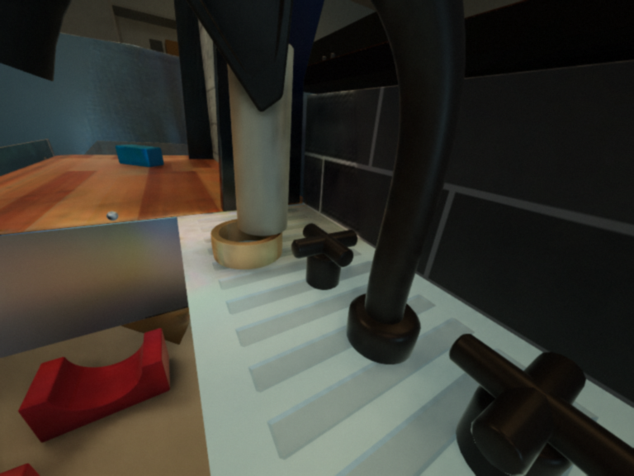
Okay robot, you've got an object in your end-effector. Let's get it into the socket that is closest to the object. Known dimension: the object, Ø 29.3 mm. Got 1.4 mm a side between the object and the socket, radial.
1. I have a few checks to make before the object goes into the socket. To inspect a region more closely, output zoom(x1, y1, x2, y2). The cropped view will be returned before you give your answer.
zoom(160, 80, 340, 260)
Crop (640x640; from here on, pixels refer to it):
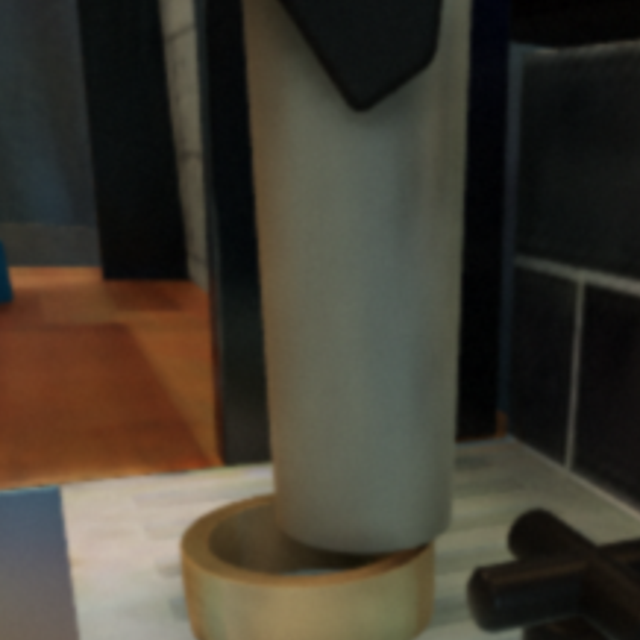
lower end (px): (366, 517)
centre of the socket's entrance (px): (311, 531)
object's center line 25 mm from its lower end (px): (364, 372)
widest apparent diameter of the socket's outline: 202 px
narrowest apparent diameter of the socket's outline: 77 px
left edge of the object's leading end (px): (276, 519)
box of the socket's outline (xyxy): [208, 497, 409, 574]
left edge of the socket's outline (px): (206, 535)
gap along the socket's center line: 1 mm
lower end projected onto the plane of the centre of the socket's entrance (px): (366, 525)
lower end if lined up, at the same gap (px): (311, 524)
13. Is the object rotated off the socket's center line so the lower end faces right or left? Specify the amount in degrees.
1° left
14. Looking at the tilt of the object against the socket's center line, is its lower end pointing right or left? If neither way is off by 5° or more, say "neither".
neither
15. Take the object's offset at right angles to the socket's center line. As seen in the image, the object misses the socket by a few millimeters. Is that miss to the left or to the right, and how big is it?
To the right, 9 mm
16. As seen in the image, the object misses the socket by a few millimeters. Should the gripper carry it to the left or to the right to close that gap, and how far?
To the left, 9 mm
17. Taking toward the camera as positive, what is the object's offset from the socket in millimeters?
-2 mm
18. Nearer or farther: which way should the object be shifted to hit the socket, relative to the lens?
Nearer
